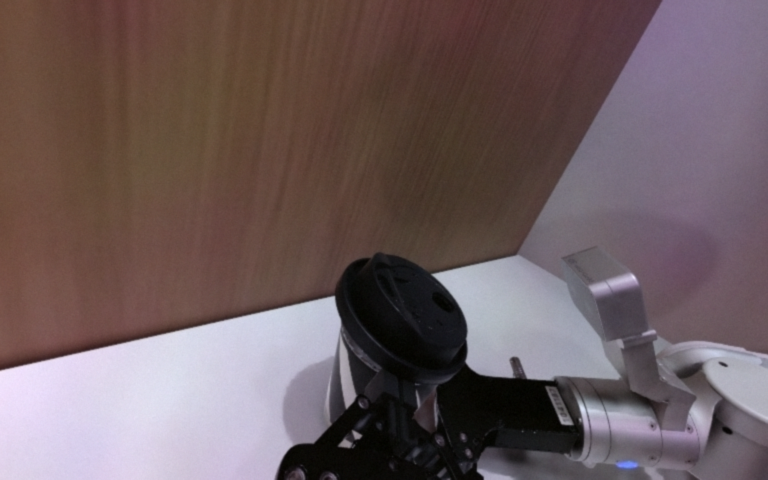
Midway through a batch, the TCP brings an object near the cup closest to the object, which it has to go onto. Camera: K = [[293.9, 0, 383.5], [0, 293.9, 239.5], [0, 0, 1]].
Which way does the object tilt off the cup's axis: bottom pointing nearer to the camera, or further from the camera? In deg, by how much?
1° further
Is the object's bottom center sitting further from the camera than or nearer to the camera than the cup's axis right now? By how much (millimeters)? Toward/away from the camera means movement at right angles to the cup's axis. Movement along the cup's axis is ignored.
23.2 mm nearer
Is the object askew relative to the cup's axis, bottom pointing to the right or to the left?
Left
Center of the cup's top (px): (399, 330)
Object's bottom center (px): (399, 316)
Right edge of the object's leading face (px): (459, 361)
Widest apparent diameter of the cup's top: 125 px
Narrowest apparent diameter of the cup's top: 76 px
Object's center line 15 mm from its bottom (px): (413, 300)
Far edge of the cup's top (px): (412, 302)
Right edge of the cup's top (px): (456, 360)
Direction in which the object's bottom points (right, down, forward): [-0.51, 0.76, 0.40]
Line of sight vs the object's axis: 56°
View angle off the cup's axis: 54°
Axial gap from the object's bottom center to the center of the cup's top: 26.5 mm
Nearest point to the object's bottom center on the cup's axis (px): (413, 301)
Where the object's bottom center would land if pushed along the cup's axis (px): (385, 347)
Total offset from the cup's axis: 23.5 mm
